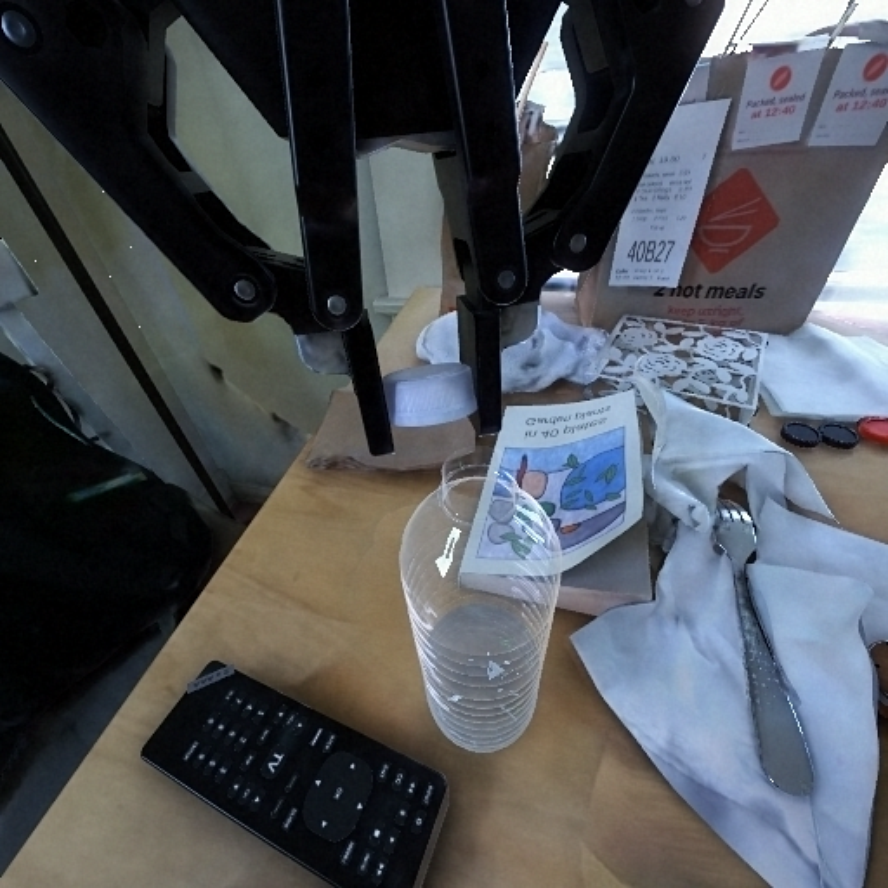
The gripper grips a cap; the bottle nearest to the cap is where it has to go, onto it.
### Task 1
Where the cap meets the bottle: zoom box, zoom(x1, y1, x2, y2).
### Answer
zoom(350, 280, 610, 540)
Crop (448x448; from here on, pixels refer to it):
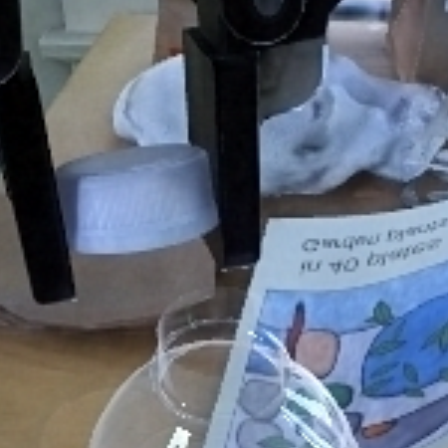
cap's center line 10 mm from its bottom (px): (131, 171)
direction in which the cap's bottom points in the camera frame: [0.13, 0.93, 0.33]
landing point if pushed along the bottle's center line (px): (151, 350)
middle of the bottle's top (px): (221, 364)
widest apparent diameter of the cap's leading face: 164 px
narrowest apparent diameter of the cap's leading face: 43 px
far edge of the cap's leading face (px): (144, 208)
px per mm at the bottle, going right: 5.2
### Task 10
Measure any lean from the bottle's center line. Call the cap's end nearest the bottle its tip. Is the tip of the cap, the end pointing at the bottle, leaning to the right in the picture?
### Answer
Yes
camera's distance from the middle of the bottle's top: 14.8 cm
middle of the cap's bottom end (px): (139, 228)
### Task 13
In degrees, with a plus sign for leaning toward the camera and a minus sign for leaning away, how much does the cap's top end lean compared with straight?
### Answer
-22°
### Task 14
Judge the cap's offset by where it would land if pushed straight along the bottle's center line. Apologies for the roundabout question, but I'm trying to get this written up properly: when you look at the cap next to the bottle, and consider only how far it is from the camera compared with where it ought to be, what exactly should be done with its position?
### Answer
Move it closer to the camera
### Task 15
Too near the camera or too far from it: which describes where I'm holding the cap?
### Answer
Too far from it.
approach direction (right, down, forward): [0.06, 0.75, 0.66]
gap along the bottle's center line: 30.4 mm
